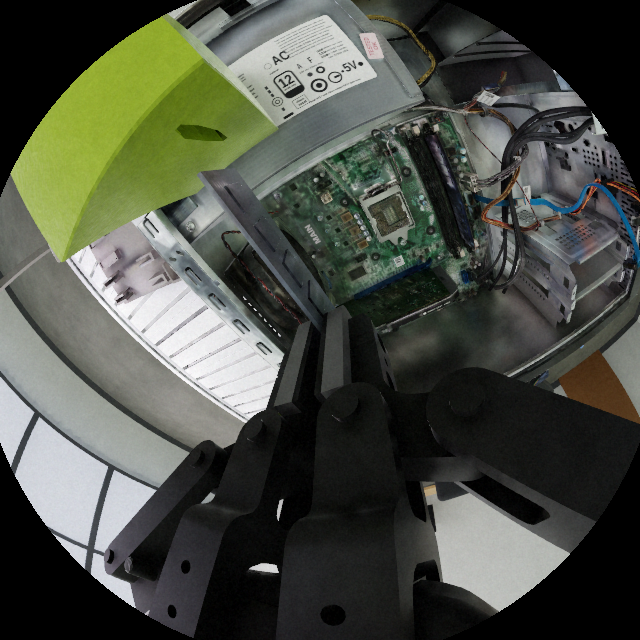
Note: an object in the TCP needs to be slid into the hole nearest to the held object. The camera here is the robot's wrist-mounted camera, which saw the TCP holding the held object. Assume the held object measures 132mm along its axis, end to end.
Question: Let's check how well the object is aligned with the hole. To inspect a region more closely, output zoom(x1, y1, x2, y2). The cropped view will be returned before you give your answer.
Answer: zoom(80, 60, 400, 380)
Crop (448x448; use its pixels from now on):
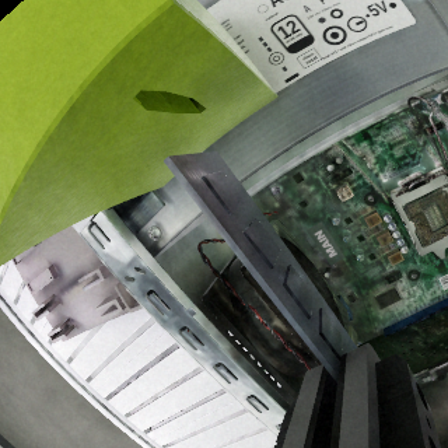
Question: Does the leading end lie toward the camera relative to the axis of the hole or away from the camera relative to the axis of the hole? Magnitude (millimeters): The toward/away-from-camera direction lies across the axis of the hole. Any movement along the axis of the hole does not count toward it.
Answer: away, 10.3 mm
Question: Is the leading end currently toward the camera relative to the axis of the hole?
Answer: no
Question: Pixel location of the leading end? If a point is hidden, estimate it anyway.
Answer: (195,154)
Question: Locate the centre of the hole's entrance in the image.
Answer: (176,104)
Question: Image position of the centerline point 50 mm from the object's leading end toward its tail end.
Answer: (323,327)
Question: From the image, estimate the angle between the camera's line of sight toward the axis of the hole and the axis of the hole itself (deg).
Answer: 70 degrees
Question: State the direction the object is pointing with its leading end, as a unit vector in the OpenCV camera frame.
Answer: [-0.51, -0.67, -0.54]
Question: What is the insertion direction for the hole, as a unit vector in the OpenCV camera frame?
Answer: [-0.52, -0.67, -0.53]
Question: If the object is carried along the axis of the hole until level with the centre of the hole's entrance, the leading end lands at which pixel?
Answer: (173,126)
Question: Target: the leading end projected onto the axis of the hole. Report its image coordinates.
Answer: (201,136)
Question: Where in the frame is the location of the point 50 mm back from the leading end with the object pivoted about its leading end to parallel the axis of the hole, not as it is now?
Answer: (325,326)
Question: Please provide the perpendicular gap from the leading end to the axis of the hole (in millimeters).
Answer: 10.8 mm
